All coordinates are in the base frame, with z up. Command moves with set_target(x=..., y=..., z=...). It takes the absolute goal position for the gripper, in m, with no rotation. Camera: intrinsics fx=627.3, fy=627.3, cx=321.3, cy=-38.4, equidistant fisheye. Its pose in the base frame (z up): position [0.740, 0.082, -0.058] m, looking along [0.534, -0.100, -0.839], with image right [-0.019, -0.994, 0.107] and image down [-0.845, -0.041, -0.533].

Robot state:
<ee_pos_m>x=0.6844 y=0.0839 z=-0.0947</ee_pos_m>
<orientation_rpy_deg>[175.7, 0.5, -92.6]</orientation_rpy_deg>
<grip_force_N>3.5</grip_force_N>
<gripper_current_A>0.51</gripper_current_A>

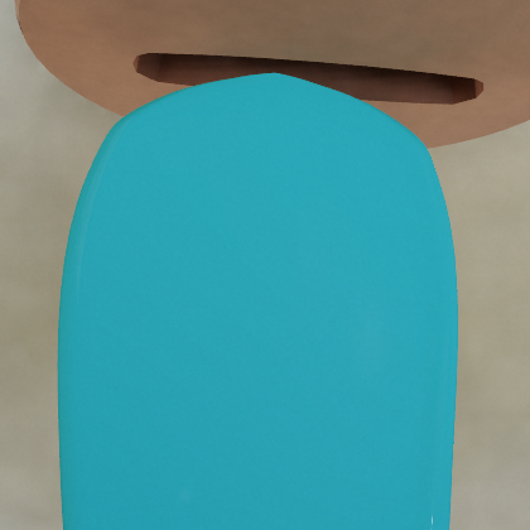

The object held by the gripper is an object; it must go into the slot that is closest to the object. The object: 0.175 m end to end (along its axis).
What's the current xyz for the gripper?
x=0.6844 y=0.0839 z=-0.0947
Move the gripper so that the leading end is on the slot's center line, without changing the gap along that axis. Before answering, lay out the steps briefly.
Now at x=0.6844 y=0.0839 z=-0.0947
Move by x=-0.0002 y=-0.0031 z=-0.0002
x: 0.6844 - 0.0002 = 0.6842
y: 0.0839 - 0.0031 = 0.0808
z: -0.0947 - 0.0002 = -0.0949
=> set_target(x=0.6842, y=0.0808, z=-0.0949)
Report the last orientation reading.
[175.7, 0.5, -92.6]
